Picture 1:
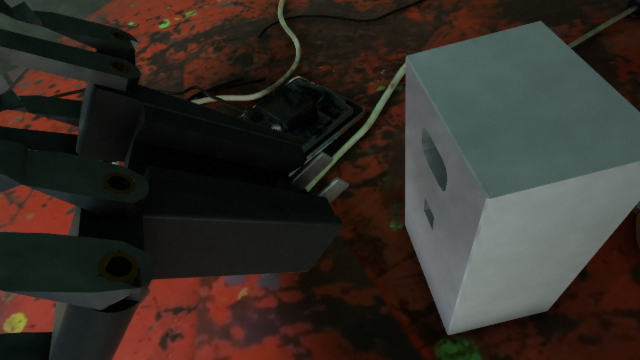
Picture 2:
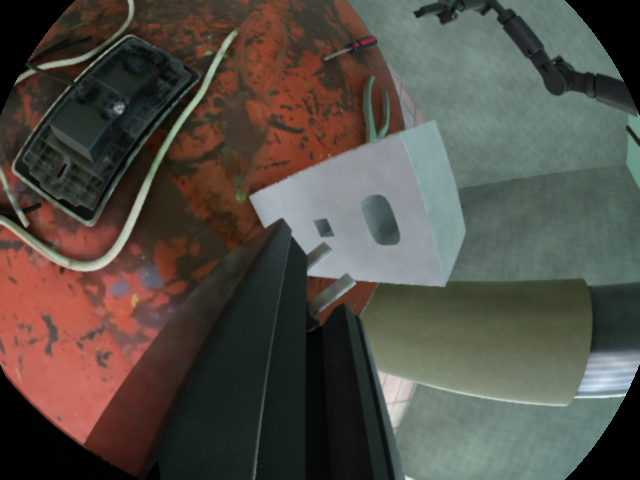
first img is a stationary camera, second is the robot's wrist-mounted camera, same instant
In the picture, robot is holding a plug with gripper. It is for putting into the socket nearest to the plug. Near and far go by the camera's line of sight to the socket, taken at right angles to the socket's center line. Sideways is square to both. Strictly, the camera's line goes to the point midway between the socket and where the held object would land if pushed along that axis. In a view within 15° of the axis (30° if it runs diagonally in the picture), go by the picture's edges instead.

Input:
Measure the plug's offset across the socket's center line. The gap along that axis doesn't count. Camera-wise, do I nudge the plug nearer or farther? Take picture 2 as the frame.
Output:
farther
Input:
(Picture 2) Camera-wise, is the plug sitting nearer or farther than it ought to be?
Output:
nearer
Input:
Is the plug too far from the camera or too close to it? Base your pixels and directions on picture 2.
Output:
Too close to the camera, by 5.9 mm.
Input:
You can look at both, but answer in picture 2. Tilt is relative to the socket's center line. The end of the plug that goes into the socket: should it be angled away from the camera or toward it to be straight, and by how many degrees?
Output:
Away from the camera, 32°
